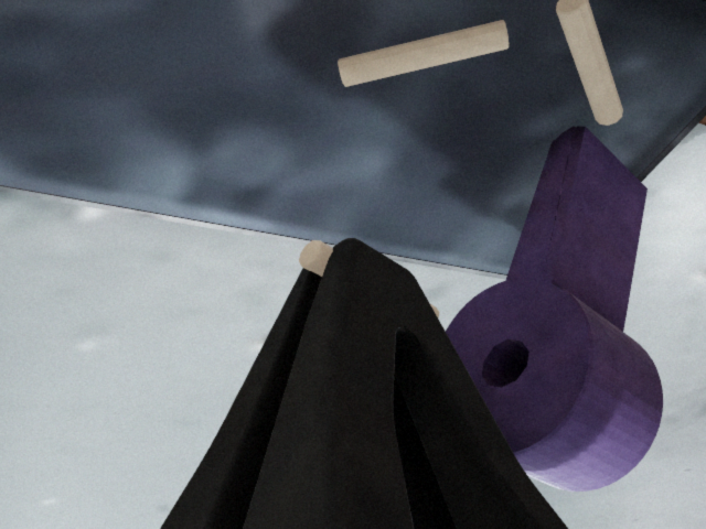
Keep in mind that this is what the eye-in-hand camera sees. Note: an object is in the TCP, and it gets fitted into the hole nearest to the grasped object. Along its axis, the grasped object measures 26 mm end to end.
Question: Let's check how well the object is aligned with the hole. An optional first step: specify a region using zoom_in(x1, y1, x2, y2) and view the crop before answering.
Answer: zoom_in(260, 140, 600, 480)
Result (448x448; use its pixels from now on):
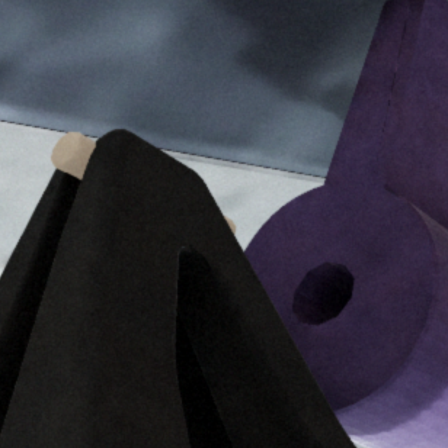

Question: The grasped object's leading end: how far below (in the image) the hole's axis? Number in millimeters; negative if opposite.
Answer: -0.1

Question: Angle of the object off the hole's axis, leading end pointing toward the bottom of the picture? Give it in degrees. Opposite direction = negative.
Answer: -1

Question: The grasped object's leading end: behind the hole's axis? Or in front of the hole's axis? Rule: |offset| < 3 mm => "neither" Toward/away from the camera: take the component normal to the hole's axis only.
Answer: behind

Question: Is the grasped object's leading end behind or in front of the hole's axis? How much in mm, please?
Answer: 3.9 mm behind

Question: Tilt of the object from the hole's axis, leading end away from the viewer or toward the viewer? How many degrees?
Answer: 1 degree toward

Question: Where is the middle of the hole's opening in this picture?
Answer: (322, 293)

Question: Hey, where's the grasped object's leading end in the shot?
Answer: (222, 235)

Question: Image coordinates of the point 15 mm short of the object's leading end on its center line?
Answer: (137, 188)

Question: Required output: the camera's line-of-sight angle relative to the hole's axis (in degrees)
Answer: 39

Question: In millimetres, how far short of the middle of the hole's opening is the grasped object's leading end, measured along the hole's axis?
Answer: 16.8 mm

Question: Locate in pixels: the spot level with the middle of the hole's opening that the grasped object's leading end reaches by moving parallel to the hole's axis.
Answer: (302, 281)

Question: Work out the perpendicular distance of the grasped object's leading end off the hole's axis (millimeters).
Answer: 3.9
